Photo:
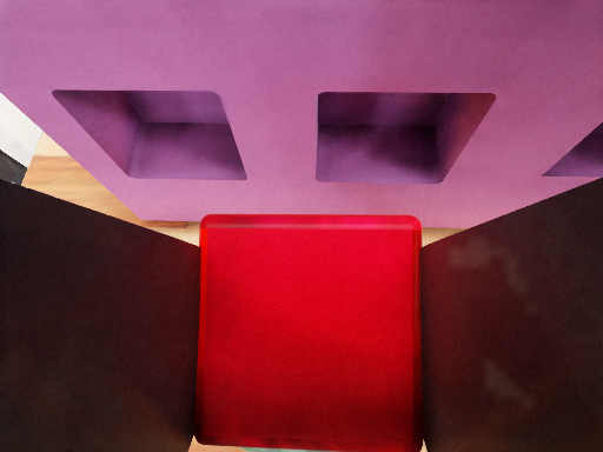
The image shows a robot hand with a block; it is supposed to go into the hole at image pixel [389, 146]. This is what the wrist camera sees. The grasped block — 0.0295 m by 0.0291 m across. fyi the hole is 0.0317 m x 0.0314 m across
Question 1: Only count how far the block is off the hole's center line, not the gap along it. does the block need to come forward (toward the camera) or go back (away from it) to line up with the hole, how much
back, 11.2 mm
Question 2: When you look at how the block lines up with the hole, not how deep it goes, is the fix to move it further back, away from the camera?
Yes
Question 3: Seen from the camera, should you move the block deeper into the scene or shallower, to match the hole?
Deeper
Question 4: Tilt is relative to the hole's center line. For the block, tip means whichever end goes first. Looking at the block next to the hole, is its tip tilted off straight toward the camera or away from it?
Its tip is tilted off toward the camera.
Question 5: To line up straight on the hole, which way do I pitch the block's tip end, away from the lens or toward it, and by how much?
Away from the lens, 19°
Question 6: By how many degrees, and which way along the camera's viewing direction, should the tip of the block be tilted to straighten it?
19° away from the camera
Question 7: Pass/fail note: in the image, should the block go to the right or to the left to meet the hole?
To the right
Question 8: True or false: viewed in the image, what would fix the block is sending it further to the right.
True
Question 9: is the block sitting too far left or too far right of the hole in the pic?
too far left
